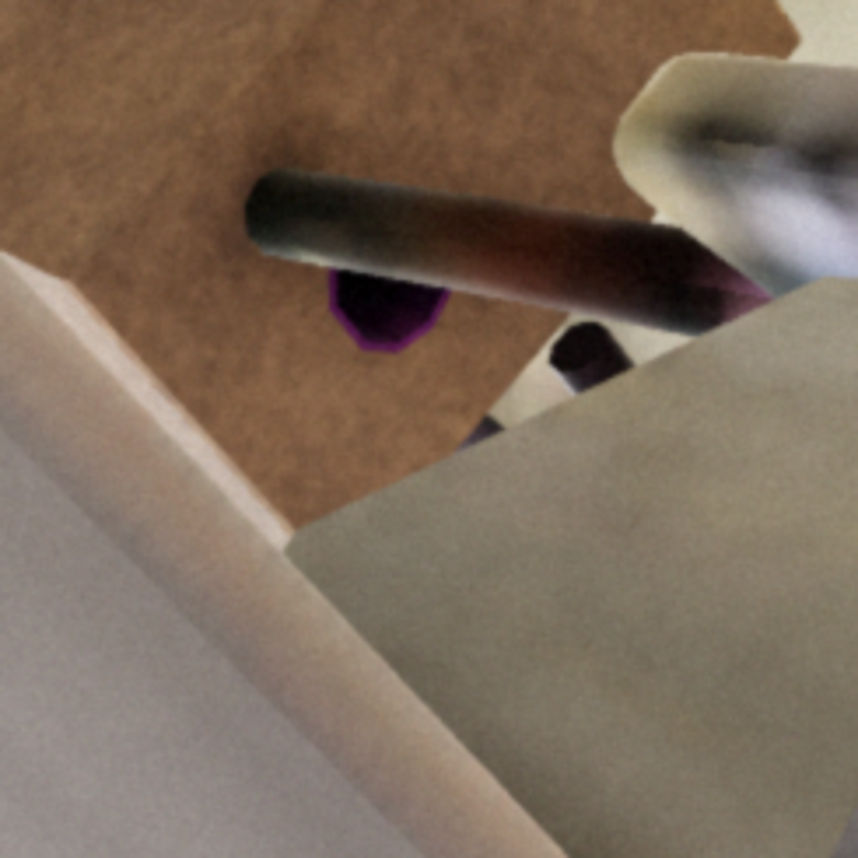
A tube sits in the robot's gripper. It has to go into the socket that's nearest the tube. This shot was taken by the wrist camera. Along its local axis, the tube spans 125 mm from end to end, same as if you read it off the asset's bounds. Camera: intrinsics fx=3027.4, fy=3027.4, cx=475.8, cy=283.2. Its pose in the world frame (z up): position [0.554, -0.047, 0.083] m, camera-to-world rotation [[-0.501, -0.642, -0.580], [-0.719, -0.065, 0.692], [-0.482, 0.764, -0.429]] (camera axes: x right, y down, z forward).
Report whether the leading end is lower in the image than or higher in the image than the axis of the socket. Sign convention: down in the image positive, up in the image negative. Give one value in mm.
-1
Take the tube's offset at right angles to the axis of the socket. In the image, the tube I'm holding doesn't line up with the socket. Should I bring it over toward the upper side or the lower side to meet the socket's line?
lower
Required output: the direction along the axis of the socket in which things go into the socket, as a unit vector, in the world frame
[0.00, 0.98, -0.22]
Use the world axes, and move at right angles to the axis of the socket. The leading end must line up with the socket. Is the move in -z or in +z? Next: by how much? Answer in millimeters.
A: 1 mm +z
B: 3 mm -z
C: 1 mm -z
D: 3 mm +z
B
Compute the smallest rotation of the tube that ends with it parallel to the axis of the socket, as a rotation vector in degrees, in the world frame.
[-4, -1, -4]
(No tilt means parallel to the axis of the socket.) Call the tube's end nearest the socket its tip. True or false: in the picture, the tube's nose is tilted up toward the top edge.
False
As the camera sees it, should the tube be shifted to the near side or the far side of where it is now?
the far side
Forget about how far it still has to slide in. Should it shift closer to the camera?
No
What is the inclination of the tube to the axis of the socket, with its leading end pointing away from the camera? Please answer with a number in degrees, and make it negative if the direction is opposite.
+2
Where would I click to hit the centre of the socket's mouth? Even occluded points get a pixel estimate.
(392, 278)
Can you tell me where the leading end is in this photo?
(279, 211)
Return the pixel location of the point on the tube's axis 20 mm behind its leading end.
(493, 254)
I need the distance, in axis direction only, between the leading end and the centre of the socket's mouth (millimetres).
1
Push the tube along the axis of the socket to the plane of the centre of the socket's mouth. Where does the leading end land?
(270, 207)
